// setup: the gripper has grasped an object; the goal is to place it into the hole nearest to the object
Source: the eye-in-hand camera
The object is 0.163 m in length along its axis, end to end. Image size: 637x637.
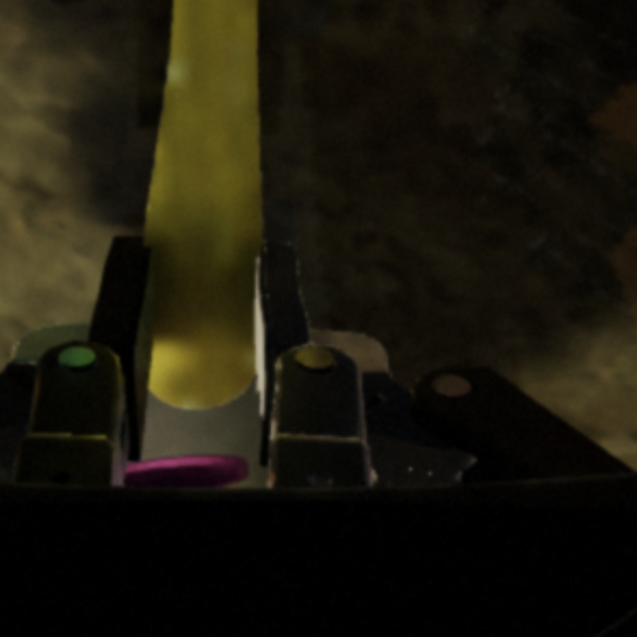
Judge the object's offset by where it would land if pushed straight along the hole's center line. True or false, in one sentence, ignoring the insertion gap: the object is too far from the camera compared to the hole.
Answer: True, it is too far from the camera.

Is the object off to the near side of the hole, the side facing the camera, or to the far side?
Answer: far

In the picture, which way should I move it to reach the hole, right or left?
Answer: left

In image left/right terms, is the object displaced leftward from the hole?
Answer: No

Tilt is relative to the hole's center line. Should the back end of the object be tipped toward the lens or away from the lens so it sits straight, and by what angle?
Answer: Toward the lens, 4°

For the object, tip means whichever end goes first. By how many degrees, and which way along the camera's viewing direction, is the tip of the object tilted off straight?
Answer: 4° toward the camera

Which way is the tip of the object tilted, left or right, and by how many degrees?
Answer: Left, 7 degrees

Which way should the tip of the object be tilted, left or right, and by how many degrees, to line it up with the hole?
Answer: Right, 7 degrees

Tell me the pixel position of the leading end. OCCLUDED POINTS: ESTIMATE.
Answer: (199, 406)

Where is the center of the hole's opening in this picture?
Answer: (170, 477)

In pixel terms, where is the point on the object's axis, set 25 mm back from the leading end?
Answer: (197, 308)

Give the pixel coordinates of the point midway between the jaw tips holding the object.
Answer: (200, 291)

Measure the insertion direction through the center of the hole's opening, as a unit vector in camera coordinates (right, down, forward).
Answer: [0.04, 0.82, 0.57]

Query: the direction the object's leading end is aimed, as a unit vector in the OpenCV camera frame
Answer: [-0.05, 0.87, 0.49]

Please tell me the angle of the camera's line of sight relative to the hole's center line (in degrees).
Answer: 36

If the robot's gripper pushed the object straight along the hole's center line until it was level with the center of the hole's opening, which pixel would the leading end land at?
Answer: (209, 454)

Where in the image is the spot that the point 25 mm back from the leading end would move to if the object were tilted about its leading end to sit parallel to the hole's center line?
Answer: (182, 317)
